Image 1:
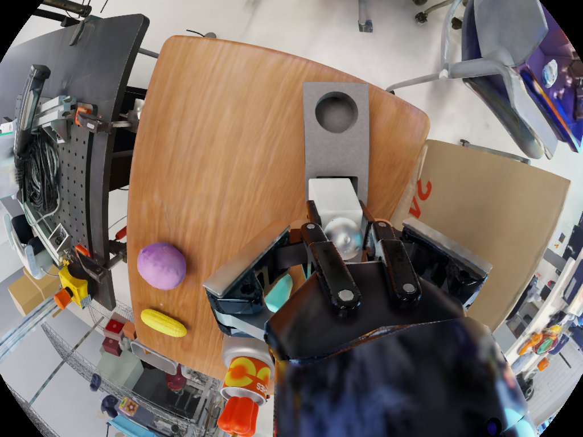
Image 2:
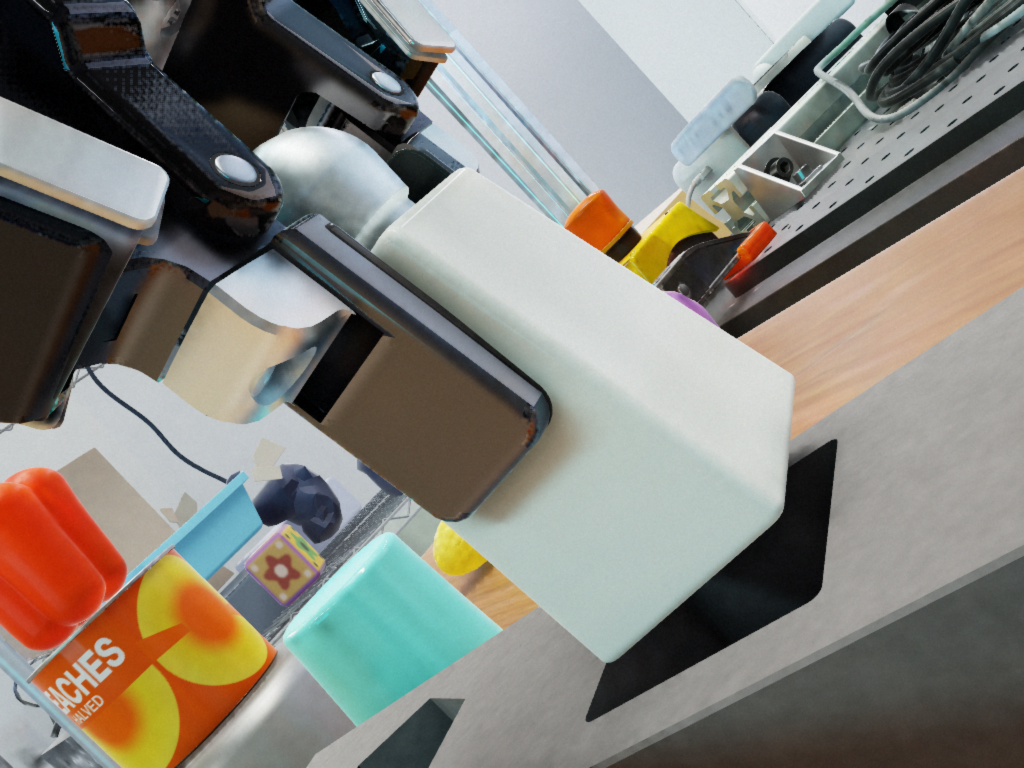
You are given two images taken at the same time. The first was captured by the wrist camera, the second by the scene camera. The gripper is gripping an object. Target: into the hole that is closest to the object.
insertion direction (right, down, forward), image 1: [0.08, -0.33, 0.94]
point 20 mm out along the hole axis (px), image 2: (613, 466)
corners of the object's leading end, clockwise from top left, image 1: (308, 178), (349, 177), (346, 214), (308, 215)
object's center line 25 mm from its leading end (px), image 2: (563, 410)

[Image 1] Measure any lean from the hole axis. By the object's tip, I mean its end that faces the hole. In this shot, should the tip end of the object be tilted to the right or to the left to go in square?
It should be tilted to the right.

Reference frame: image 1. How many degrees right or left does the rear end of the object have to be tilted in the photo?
4° left.
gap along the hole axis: 4 mm
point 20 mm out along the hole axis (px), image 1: (339, 202)
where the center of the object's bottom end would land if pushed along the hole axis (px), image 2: (728, 539)
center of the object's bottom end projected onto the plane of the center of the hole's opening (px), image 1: (328, 195)
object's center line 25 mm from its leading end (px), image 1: (333, 209)
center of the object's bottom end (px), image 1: (328, 197)

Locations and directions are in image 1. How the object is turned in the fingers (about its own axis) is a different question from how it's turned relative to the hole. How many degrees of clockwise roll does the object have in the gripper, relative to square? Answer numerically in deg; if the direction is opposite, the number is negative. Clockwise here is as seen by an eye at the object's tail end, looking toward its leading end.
-1
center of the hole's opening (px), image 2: (716, 574)

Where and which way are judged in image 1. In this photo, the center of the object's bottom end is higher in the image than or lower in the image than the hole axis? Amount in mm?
0 mm
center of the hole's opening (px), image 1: (336, 196)
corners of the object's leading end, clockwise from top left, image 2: (651, 519), (800, 376), (788, 515), (607, 671)
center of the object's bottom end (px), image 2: (707, 518)
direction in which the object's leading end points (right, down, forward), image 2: [0.80, 0.60, 0.06]

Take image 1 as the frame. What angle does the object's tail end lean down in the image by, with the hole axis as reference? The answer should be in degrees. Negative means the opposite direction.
+9
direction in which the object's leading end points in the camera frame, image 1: [0.01, -0.48, 0.88]

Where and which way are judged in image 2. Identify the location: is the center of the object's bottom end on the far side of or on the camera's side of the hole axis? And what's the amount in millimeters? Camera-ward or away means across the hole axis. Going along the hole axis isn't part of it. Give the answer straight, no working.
6 mm to the far side

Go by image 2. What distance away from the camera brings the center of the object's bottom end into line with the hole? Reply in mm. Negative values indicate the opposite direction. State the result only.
-6
